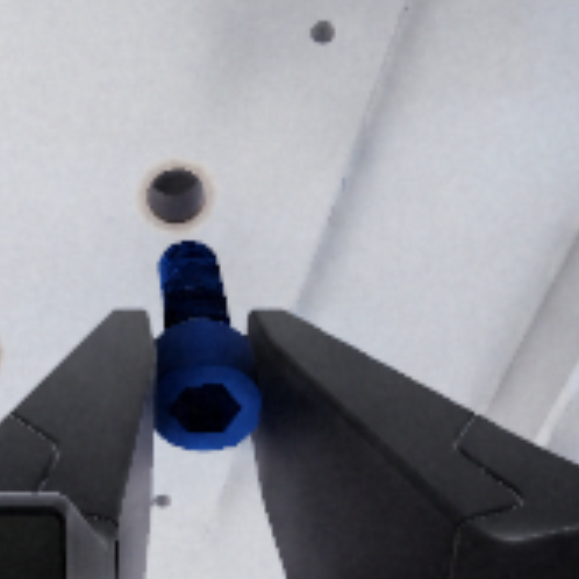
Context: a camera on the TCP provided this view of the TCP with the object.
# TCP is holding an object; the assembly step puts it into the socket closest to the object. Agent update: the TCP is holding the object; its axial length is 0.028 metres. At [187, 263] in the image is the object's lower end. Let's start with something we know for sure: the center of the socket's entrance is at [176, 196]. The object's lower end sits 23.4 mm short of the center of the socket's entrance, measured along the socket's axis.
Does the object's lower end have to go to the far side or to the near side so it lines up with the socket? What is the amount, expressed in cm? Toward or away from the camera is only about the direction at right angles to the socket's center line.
Far side, 0.17 cm
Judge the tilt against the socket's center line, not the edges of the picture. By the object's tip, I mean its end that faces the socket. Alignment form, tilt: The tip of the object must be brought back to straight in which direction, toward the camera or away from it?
The tip must be brought back 3° away from the camera.
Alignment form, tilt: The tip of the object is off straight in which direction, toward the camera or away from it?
The tip is off straight by 3° toward the camera.
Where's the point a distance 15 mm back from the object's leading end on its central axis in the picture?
[196, 333]
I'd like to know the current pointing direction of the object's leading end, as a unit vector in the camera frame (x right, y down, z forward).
[0.02, -0.50, 0.87]
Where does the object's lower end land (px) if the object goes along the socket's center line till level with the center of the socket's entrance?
[177, 186]
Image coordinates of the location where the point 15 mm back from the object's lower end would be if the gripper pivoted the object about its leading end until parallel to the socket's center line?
[196, 328]
